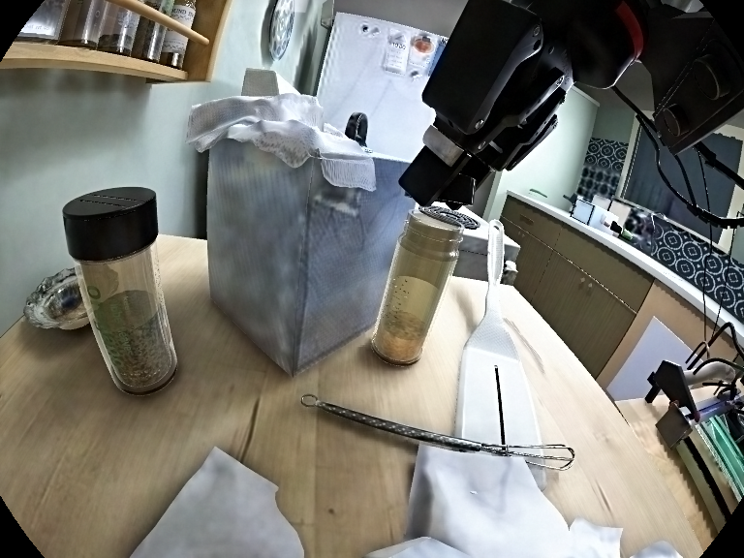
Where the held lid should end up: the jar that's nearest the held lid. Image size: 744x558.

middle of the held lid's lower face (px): [438, 201]
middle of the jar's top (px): [436, 218]
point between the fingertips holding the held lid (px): [429, 200]
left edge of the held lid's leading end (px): [404, 196]
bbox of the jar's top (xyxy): [408, 209, 464, 229]
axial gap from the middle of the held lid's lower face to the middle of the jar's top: 1.2 cm
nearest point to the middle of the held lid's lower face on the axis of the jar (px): [441, 200]
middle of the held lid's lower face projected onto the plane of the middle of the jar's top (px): [433, 219]
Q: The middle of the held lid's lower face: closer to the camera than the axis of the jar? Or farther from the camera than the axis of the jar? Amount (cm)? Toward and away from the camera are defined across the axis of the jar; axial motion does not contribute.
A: Unclear from this view: somewhere between 1.2 cm closer and 0.1 cm farther. A closer look or another angle would help.
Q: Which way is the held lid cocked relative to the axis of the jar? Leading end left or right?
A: right
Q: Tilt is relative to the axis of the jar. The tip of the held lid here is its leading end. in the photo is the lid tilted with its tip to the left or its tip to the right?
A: right
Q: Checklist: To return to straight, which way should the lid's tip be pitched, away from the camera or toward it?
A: The tip should be pitched 10.4° away from the camera.
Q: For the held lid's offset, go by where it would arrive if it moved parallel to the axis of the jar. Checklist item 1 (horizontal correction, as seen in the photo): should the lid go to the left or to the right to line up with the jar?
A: Right
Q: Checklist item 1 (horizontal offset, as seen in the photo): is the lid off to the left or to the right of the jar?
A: Left
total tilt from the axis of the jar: 13.1 deg
